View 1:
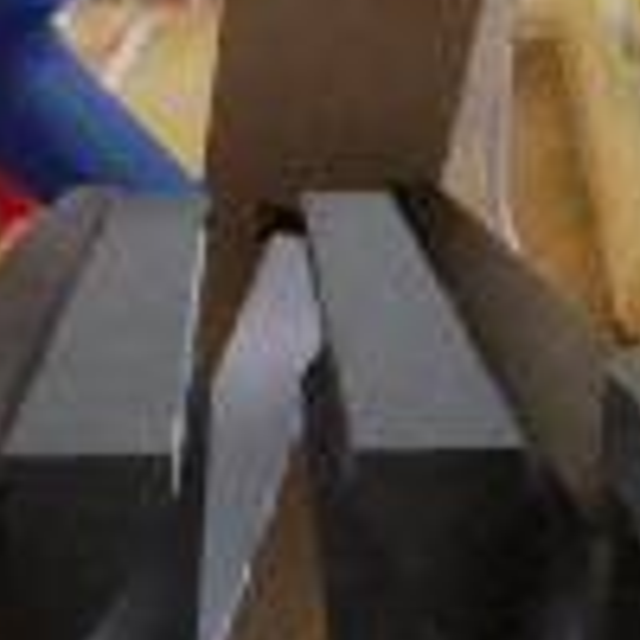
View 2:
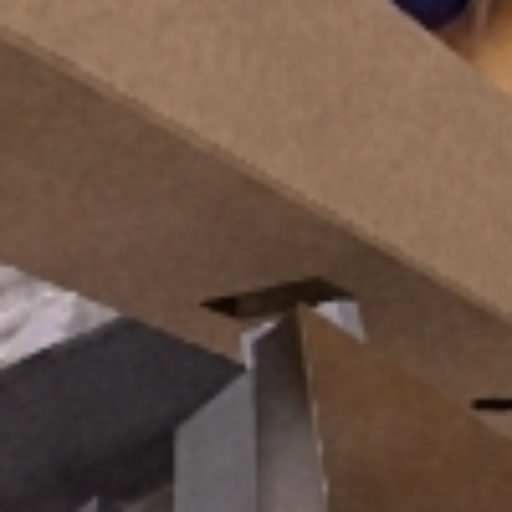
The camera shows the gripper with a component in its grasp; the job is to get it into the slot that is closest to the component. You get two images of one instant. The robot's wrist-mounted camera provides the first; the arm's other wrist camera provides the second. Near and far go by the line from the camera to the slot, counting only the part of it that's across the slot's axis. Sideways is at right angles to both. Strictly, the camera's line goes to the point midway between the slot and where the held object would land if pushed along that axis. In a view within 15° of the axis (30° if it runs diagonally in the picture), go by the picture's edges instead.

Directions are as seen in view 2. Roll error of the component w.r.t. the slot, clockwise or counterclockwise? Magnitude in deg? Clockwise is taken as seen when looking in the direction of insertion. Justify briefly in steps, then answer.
Across its leading end, its midline runs from [249, 334] to [346, 299]
Matched to the slot, that would run from [249, 334] to [347, 299]
So it's rolled about 1° counterclockwise
Answer: 1° counterclockwise
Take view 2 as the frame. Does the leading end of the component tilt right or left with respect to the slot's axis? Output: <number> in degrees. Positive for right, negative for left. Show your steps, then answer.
Leading end at [297, 317]
10 mm back along its center line: [327, 457]
If it were straight, that would be at [292, 458]
The difference has a component of 35.7 px right
At about 14.75 px/mm, that's 35.7 / 14.75 = 2.4 mm
Its rear end leans asin(2.4 / 10) = 14° that way, so its leading end points left
Answer: -14
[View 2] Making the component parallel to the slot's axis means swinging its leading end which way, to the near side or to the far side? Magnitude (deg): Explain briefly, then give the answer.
If it were straight, the component would be seen about 72° from end-on
It's seen about 79° from end-on
Its rear end leans 79 - 72 = 7° to the far side, so its leading end points to the near side
Answer: 7° to the far side
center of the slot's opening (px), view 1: [305, 236]
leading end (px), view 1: [316, 251]
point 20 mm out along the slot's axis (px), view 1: [219, 345]
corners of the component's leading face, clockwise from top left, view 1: [275, 230], [360, 251], [357, 271], [274, 250]
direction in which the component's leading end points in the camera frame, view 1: [0.29, -0.80, 0.52]
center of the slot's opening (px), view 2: [275, 300]
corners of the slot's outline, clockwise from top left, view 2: [195, 302], [317, 277], [357, 297], [237, 321]
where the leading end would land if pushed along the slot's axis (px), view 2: [297, 296]
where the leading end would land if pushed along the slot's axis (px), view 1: [322, 243]
